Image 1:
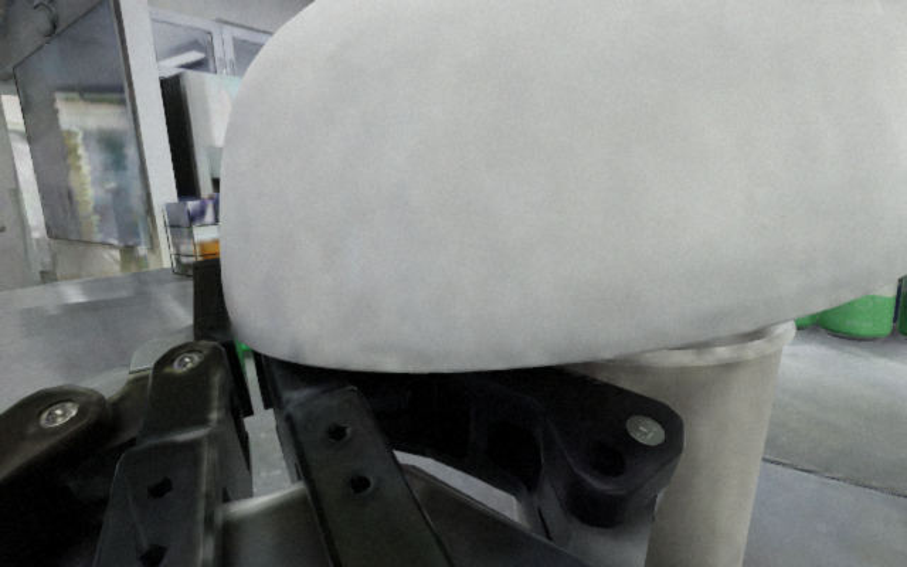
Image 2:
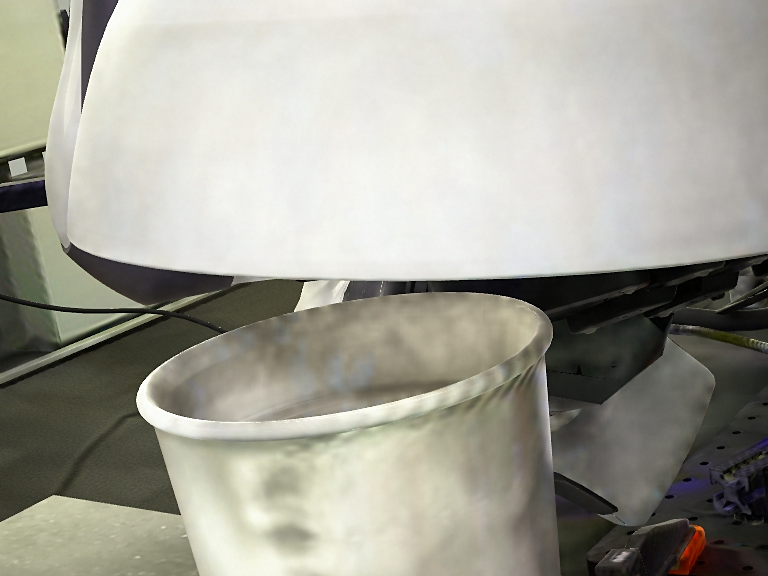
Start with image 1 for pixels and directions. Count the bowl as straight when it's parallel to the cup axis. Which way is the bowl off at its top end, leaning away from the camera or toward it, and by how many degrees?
Toward the camera, 5°
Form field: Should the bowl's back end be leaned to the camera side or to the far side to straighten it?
The back end should be leaned 5° to the far side.
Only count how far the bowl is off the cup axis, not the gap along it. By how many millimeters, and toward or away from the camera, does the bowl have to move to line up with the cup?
17.7 mm away from the camera.
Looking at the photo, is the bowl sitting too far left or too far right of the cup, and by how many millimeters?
Too far left, 27.5 mm
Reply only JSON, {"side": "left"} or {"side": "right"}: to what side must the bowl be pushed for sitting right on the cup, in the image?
{"side": "right"}
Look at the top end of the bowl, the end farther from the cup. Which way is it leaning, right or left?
Left
